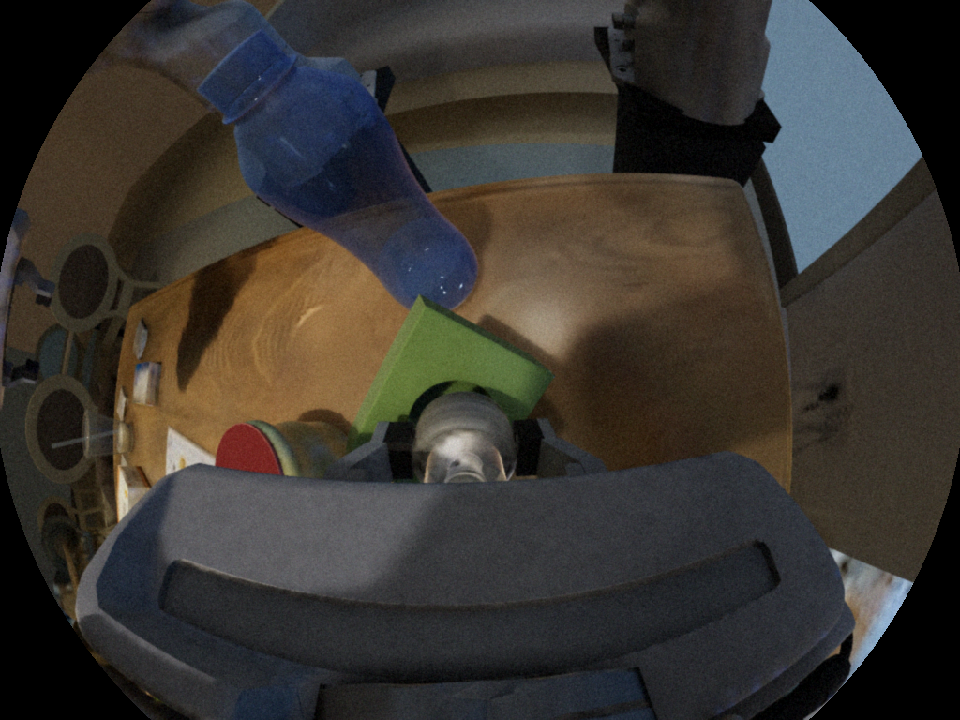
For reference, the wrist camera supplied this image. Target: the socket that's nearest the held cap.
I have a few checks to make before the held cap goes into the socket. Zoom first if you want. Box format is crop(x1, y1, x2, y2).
crop(390, 330, 560, 500)
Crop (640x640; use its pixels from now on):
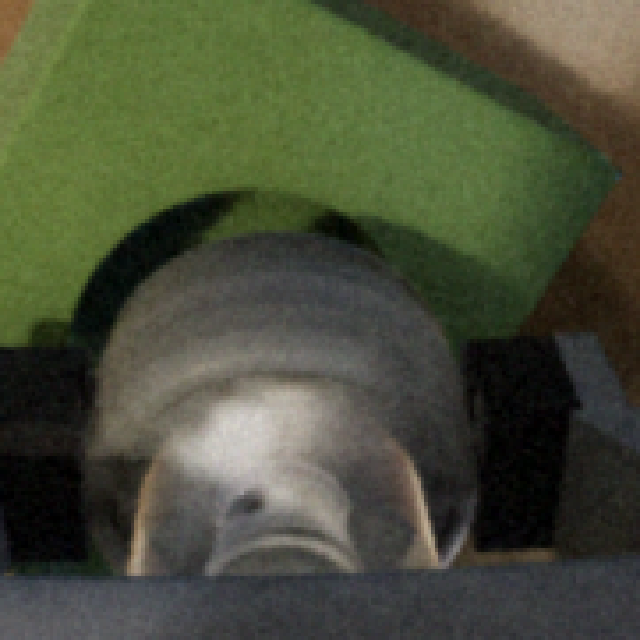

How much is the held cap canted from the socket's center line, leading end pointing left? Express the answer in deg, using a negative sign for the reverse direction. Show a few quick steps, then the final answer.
Leading end at [276, 384]
30 mm back along its center line: [282, 556]
If it were straight, that would be at [345, 552]
The difference has a component of 59.4 px left
At about 10.7 px/mm, that's 59.4 / 10.7 = 5.6 mm
Its rear end leans asin(5.6 / 30) = 11° that way, so its leading end points right
Answer: -11

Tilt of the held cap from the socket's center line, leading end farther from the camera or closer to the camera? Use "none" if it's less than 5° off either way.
none

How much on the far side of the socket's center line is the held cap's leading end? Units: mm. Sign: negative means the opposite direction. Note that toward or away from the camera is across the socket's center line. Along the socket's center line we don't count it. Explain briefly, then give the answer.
Leading end at [276, 384], socket at [239, 345]
Gap along the axis ≈ 13.0 mm
Pushed straight in, it lands at [253, 327]
Its miss has a component of 11.7 px closer to the camera
Scale that way ≈ 6.9 px/mm
Offset = 11.7 / 6.9 = 1.7 mm
Answer: -1.7

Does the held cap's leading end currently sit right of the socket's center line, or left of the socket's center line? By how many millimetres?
Right, 2.4 mm
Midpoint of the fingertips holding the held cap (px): [276, 390]
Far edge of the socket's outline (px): [288, 469]
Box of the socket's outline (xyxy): [68, 189, 402, 482]
